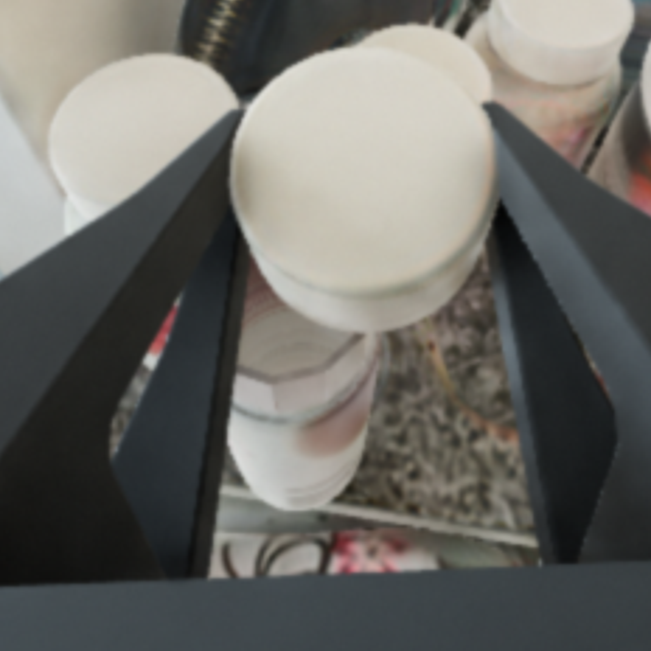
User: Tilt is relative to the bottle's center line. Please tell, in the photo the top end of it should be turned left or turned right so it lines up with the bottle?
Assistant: right
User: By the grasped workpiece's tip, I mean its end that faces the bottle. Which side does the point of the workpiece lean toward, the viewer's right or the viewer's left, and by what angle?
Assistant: The viewer's right, 3°
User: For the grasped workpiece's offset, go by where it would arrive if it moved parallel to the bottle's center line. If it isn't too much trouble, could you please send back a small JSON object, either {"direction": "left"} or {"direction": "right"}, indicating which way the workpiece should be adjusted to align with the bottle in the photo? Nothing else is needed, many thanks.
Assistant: {"direction": "left"}
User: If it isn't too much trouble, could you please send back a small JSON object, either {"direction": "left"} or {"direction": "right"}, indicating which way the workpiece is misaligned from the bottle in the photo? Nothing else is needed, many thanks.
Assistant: {"direction": "right"}
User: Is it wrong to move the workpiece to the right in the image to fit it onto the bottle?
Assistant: Yes
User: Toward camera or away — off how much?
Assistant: 6.3 mm away from the camera.
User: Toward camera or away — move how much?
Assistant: 6.3 mm toward the camera.
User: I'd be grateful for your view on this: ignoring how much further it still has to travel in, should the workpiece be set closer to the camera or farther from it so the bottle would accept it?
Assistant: closer
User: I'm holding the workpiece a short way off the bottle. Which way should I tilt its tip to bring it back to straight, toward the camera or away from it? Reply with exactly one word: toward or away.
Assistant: toward
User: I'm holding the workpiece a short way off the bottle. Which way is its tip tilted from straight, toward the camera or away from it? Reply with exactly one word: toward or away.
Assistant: away
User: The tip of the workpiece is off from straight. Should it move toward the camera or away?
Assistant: toward
